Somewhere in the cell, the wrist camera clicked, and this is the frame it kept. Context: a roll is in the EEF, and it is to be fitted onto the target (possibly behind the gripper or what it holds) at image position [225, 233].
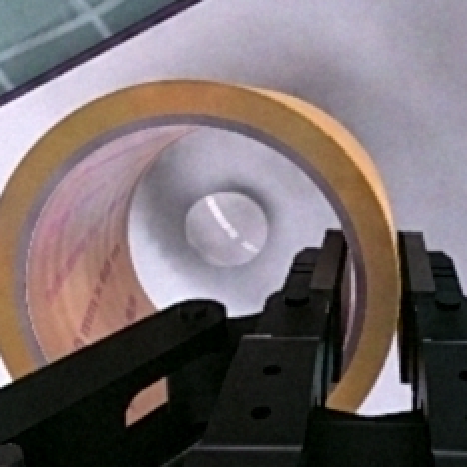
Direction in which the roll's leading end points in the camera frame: [0.00, -0.11, 0.99]
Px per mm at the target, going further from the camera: 2.6
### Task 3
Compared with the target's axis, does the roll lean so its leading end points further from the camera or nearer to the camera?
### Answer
Further
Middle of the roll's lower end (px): (245, 237)
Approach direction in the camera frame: [-0.13, -0.32, 0.94]
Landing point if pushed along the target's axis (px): (249, 212)
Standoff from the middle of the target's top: 20.3 mm
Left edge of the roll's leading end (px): (99, 202)
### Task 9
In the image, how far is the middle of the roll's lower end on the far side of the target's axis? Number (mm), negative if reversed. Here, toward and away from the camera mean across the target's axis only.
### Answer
-9.4
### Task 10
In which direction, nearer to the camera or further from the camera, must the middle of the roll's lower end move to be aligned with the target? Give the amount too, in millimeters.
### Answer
9.4 mm further
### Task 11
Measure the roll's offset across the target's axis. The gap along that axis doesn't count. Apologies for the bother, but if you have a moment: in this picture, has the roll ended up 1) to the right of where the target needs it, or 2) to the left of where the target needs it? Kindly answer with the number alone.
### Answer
1
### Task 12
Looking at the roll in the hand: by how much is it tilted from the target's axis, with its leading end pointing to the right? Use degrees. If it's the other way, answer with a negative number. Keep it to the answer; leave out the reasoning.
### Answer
11
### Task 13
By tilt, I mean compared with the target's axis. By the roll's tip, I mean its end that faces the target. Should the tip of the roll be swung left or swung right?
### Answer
It should be swung left.
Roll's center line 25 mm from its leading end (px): (225, 256)
